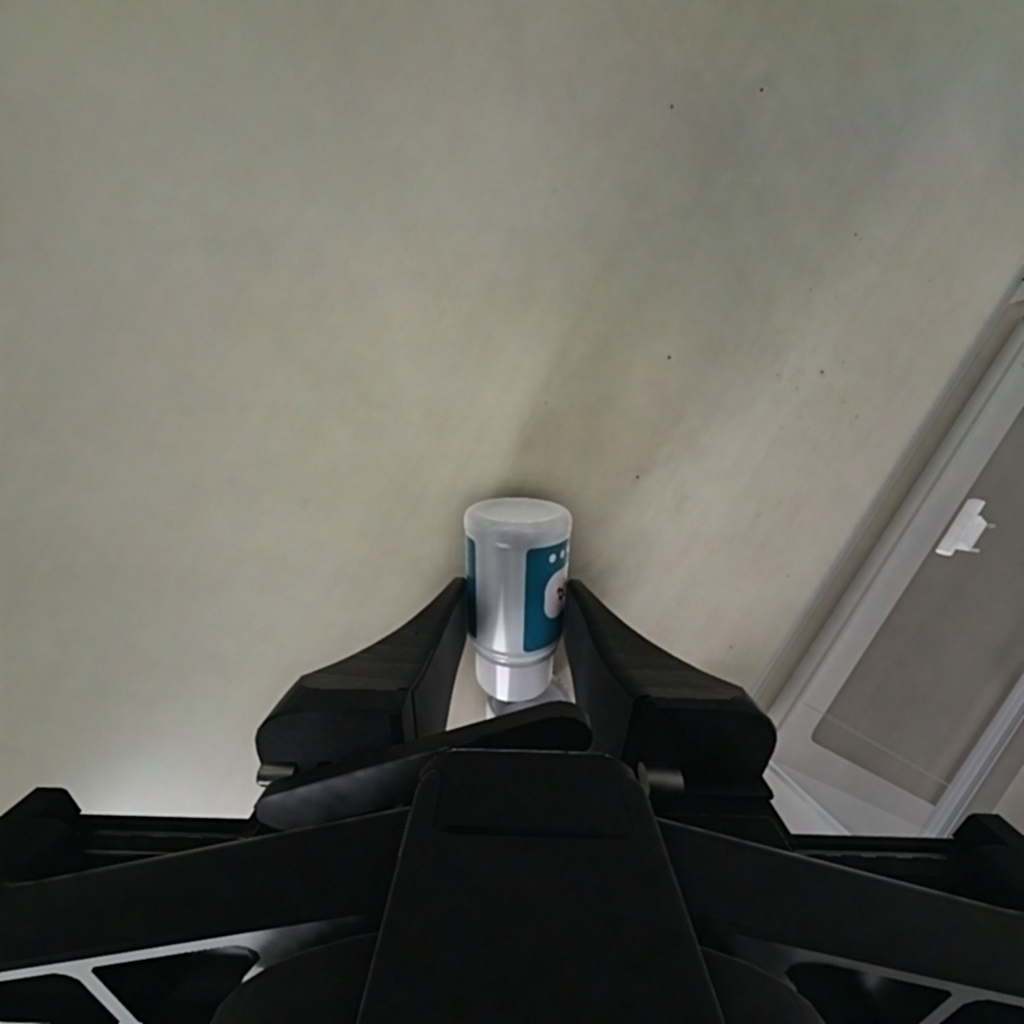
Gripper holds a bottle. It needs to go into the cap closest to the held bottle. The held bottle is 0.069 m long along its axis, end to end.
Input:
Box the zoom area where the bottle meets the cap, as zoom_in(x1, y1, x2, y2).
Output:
zoom_in(320, 440, 680, 800)
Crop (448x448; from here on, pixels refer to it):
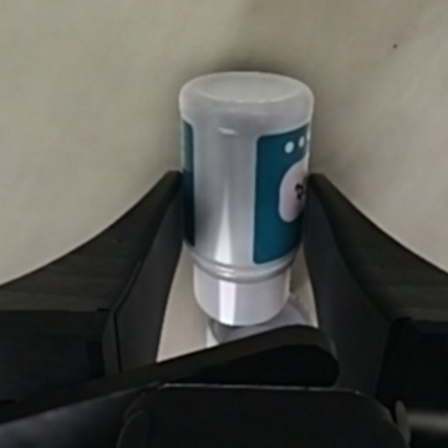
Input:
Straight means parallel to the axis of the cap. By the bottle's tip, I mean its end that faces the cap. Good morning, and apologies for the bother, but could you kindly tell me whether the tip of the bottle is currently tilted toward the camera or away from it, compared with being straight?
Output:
Away
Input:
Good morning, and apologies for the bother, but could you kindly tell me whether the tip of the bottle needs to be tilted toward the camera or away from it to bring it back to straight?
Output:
Toward
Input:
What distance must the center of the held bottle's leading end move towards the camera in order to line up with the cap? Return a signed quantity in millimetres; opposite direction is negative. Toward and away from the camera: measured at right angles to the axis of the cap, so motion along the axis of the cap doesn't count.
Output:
-1.8
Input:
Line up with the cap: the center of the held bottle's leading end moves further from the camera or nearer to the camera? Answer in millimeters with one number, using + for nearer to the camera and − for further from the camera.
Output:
-1.8
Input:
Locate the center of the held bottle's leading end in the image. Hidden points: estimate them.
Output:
(241, 285)
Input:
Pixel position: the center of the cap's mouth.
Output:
(260, 317)
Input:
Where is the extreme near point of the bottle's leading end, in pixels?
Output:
(239, 325)
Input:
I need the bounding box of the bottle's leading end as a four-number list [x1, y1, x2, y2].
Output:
[194, 253, 288, 325]
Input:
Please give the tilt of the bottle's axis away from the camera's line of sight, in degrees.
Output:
47
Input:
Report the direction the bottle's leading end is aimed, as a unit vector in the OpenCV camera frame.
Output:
[-0.02, 0.96, 0.27]
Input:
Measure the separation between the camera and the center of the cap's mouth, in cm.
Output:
15.2 cm
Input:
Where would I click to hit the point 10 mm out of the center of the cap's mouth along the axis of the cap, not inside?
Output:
(261, 291)
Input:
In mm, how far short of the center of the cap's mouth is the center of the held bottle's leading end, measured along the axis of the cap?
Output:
13.3 mm
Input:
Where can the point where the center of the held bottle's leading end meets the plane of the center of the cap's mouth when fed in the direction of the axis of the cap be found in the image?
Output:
(240, 320)
